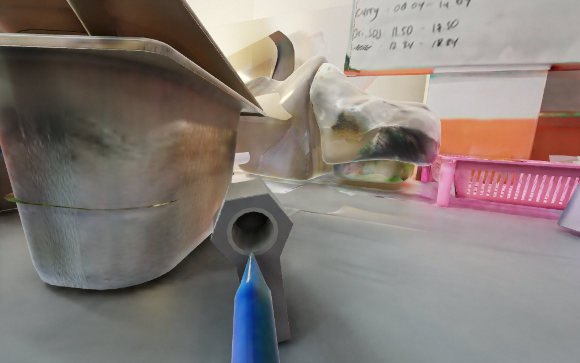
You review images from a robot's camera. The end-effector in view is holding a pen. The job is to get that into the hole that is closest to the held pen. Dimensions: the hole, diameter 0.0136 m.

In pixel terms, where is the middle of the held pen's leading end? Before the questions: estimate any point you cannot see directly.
(251, 254)

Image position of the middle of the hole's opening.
(253, 232)

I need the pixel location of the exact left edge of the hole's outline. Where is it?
(231, 235)

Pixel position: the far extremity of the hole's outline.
(255, 251)

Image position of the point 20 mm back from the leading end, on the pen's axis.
(254, 303)

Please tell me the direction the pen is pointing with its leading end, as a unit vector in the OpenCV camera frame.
[-0.17, -0.35, 0.92]

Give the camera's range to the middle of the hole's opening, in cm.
8.5 cm

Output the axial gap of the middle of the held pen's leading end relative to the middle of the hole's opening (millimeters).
1.2

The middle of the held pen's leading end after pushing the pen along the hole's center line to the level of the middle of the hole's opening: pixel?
(251, 252)

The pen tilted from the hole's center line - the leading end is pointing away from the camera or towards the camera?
Towards

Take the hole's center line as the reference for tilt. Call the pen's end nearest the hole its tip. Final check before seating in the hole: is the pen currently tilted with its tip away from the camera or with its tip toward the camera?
It is tilted with its tip 11° toward the camera.

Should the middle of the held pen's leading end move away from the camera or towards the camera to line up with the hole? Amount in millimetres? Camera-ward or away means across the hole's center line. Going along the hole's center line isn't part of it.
7.0 mm towards

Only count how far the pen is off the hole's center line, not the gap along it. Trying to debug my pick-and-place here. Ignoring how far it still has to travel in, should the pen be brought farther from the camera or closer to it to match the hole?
Closer

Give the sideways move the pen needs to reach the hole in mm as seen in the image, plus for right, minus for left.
+1.2 mm
